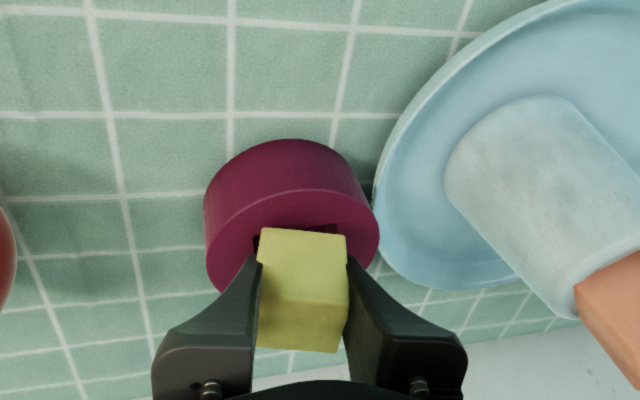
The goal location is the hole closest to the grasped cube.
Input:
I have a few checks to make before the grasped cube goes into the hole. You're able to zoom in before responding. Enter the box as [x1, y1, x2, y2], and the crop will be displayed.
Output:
[150, 190, 360, 400]
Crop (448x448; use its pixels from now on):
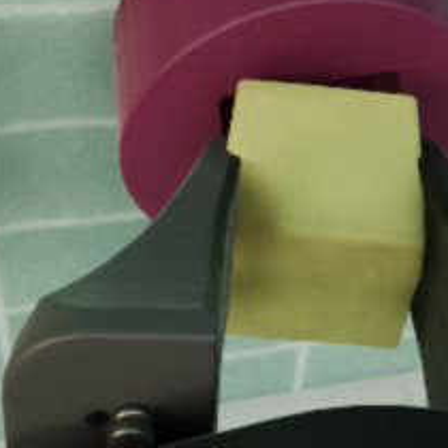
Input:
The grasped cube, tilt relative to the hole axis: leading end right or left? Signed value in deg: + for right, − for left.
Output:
14
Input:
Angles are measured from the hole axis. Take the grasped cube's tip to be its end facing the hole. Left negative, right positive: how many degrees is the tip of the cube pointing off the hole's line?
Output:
14°
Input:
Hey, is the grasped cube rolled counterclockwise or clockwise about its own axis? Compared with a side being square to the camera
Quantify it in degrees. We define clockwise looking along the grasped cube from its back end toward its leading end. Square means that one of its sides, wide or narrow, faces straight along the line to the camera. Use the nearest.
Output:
Clockwise, 2°
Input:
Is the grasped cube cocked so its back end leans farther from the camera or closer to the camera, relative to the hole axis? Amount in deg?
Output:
Closer, 4°
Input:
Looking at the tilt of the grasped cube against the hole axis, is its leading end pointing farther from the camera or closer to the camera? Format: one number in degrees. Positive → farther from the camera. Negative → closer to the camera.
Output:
4
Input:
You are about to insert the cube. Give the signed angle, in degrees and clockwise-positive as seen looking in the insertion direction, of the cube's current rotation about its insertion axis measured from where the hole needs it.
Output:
+5°
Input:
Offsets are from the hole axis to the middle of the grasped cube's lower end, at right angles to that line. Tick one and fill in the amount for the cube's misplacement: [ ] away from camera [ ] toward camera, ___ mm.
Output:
Toward camera, 6.9 mm
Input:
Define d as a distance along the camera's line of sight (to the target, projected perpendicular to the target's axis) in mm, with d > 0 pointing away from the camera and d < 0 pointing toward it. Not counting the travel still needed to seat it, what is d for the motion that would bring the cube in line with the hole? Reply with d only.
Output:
6.9
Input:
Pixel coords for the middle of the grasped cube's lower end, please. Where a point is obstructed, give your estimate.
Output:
(321, 147)
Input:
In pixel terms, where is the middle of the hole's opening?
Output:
(312, 143)
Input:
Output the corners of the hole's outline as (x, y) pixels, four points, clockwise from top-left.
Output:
(217, 97), (400, 68), (393, 182), (231, 211)
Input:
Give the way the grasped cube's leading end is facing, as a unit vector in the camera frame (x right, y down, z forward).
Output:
[0.02, -0.65, 0.76]
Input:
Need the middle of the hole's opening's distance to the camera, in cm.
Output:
20.3 cm
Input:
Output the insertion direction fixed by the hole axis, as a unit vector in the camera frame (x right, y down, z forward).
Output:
[-0.23, -0.65, 0.72]
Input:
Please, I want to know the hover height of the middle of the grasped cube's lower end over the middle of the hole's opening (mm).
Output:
7.5 mm
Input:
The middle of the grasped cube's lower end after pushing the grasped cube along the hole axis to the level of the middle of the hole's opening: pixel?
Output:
(313, 120)
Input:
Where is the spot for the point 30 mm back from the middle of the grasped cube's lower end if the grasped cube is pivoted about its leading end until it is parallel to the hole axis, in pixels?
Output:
(355, 274)
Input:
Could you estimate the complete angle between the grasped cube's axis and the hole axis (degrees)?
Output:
15°
